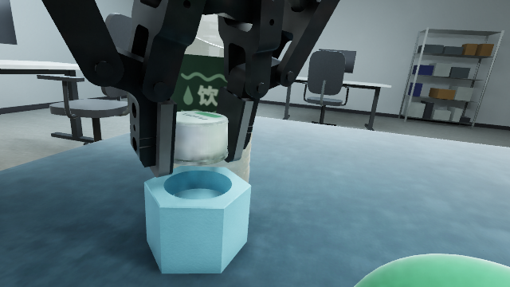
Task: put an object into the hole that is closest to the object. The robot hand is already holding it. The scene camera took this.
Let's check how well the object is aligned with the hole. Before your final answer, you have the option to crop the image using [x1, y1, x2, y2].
[130, 80, 270, 220]
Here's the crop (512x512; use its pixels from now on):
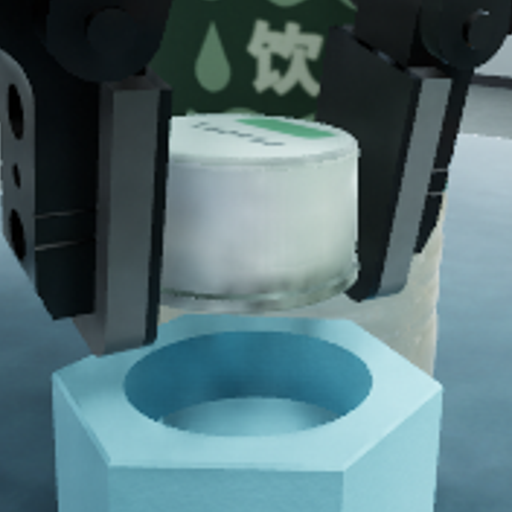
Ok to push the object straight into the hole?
Not yet. Move the object 1.8 mm to the right and 2.5 mm nearer to the camera. Then push it straight in.
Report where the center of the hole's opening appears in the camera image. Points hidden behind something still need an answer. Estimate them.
[251, 377]
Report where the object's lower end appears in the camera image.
[240, 271]
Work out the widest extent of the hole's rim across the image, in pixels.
250
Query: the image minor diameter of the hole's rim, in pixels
106
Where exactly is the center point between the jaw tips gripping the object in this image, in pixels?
[238, 255]
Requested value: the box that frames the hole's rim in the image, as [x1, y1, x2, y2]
[123, 330, 372, 437]
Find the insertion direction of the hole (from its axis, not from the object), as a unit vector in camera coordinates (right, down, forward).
[-0.08, 0.96, 0.28]
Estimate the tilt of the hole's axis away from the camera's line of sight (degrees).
65
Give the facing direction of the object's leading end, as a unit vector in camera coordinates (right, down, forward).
[-0.07, 0.96, 0.28]
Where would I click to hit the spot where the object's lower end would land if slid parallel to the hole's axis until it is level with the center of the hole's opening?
[239, 370]
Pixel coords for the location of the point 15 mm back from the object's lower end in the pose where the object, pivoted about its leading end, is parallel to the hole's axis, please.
[241, 170]
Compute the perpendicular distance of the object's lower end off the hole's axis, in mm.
3.1
